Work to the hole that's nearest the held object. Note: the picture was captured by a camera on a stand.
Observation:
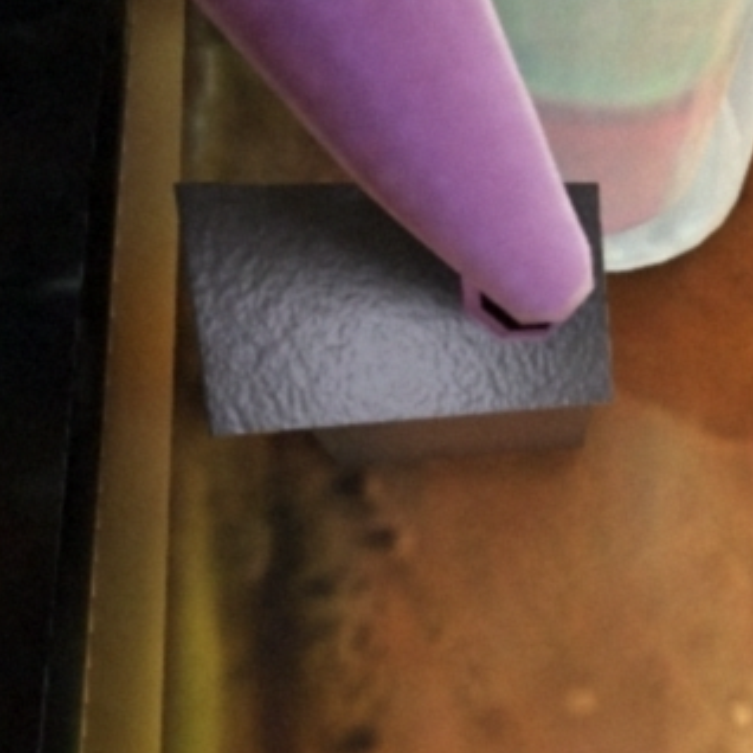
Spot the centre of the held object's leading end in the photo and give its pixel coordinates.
(540, 272)

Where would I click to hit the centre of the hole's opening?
(518, 283)

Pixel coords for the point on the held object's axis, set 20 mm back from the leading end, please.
(494, 209)

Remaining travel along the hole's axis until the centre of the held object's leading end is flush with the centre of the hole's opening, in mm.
Can't tell exactly from nearly end-on: roughly 0 to 6 mm. A look from the side would help.

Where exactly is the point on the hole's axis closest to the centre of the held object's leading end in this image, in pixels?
(517, 283)

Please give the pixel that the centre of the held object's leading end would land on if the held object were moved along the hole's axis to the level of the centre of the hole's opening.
(540, 273)

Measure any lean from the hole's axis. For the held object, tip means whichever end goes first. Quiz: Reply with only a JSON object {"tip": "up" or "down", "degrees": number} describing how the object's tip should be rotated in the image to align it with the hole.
{"tip": "up", "degrees": 13}

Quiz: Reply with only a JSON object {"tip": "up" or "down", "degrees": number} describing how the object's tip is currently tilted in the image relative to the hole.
{"tip": "down", "degrees": 13}

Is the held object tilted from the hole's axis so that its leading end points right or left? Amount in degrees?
10° right

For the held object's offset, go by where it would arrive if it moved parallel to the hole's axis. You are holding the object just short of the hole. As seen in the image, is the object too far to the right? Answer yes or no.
Yes

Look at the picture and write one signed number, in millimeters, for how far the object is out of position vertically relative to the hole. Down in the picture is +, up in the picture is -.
-1 mm
